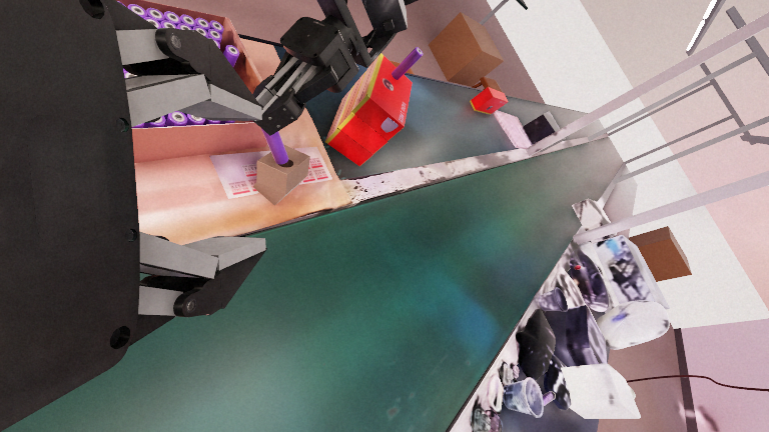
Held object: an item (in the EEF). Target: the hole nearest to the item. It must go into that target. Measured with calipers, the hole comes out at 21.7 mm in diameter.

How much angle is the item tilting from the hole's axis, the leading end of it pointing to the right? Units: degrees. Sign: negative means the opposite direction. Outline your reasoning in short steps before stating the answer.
Leading end at [282, 160]
30 mm back along its center line: [274, 142]
If it were straight, that would be at [283, 141]
The difference has a component of 8.7 px to the left
At about 0.83 px/mm, that's 8.7 / 0.83 = 10.5 mm
Its tail end leans asin(10.5 / 30) = 20° that way, so its leading end points to the right
Final answer: 20
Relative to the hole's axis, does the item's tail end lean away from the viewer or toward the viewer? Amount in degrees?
4° toward
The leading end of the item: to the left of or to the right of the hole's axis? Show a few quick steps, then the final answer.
Leading end at [282, 160], hole at [285, 162]
Gap along the axis ≈ 5.4 mm
Pushed straight in, it lands at [282, 163]
Its miss has a component of 3.3 px to the left
Scale that way ≈ 0.77 px/mm
Offset = 3.3 / 0.77 = 4.3 mm
Final answer: left
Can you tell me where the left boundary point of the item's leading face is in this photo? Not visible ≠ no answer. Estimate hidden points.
[275, 161]
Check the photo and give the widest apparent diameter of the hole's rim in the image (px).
17
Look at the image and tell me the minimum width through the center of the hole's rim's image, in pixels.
9
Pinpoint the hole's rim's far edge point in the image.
[285, 158]
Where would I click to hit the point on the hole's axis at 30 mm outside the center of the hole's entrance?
[286, 143]
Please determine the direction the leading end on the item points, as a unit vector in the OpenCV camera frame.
[0.07, 0.65, 0.76]
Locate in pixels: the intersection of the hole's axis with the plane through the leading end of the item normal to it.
[285, 159]
